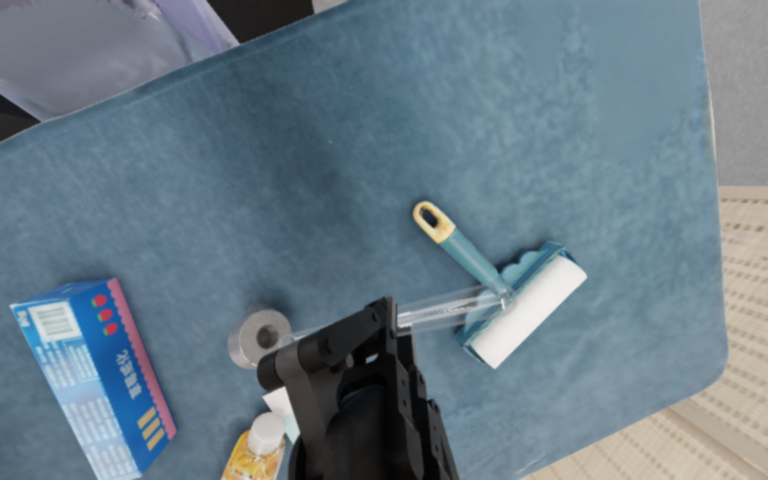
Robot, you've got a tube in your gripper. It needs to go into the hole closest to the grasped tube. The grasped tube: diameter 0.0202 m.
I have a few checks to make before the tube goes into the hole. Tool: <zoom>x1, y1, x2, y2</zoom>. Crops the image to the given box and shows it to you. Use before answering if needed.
<zoom>210, 290, 310, 390</zoom>
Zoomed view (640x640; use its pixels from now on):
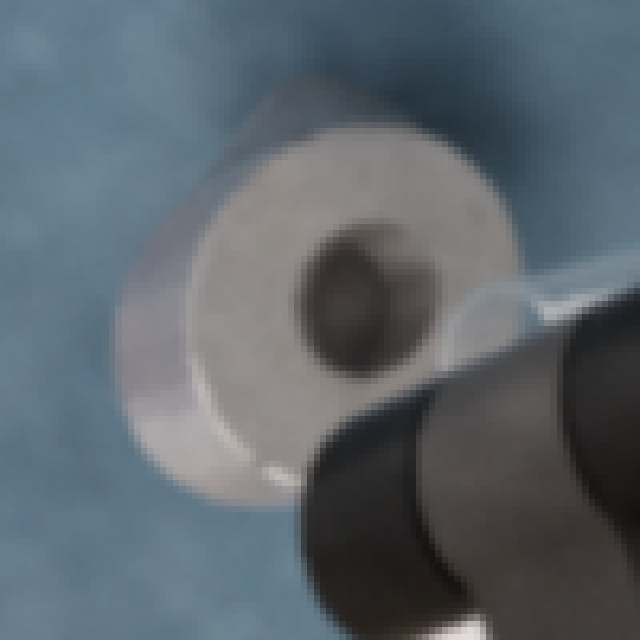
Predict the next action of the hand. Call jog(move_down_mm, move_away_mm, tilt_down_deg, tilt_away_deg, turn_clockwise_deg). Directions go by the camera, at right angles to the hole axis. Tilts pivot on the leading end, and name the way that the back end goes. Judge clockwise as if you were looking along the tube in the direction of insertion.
jog(-13.6, 0.9, -1, -5, 0)
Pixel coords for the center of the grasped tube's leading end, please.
[499, 357]
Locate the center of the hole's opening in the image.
[370, 297]
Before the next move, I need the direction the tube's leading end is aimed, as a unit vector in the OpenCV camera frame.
[-0.82, 0.34, 0.46]
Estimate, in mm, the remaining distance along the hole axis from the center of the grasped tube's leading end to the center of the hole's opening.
33 mm
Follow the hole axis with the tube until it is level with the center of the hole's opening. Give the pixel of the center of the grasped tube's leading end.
[378, 388]
